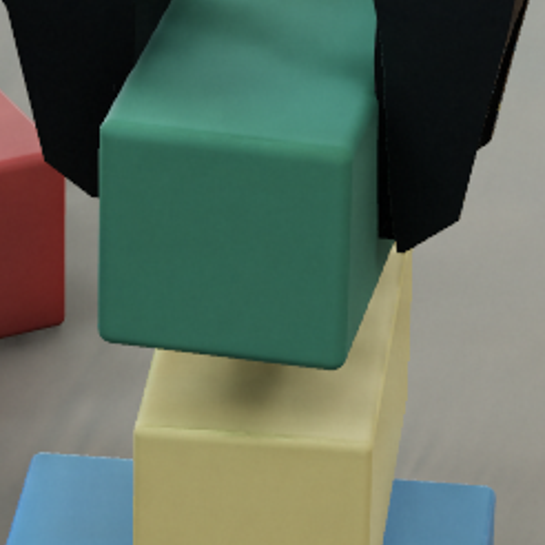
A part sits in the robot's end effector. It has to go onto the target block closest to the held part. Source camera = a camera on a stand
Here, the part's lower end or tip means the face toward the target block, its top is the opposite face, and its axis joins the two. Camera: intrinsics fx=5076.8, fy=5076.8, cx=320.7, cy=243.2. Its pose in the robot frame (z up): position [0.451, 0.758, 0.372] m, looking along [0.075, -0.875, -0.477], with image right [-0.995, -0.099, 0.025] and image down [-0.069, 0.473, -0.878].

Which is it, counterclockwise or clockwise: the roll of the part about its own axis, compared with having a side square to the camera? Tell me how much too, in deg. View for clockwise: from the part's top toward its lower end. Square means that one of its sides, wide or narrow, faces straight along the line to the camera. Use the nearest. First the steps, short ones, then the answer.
Across its lower end, its midline runs from [153, 230] to [391, 259]
Square to the camera, that would run from [150, 241] to [393, 248]
So it's rolled about 11° clockwise
Final answer: clockwise, 11 deg
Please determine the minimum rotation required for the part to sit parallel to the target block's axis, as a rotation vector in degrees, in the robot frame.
[-1, 0, 0]
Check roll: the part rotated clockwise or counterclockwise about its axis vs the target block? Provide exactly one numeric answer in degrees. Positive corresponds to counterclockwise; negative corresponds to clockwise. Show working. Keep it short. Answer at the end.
Across its lower end, its midline runs from [153, 230] to [391, 259]
Matched to the target block, that would run from [151, 236] to [392, 253]
So it's rolled about 6° clockwise
Final answer: -6
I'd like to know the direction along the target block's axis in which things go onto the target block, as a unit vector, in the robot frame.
[0.00, 0.00, -1.00]
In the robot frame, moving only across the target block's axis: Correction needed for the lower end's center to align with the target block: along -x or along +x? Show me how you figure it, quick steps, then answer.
Move right ≈ 1.2 mm, along [-1.00, -0.10, 0.00]
Move to the far side ≈ 5.5 mm, along [0.10, -1.00, 0.00]
x: 1.2 × -1.0 + 5.5 × 0.1 = -0.6 mm
Final answer: -x
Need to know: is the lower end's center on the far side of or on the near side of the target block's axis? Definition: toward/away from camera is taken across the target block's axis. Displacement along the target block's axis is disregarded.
near side
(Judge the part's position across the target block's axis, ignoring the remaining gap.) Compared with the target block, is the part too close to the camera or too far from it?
Too close
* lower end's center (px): [271, 244]
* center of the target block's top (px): [279, 312]
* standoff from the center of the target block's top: 12.7 mm
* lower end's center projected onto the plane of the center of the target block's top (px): [269, 334]
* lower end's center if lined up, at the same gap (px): [281, 223]
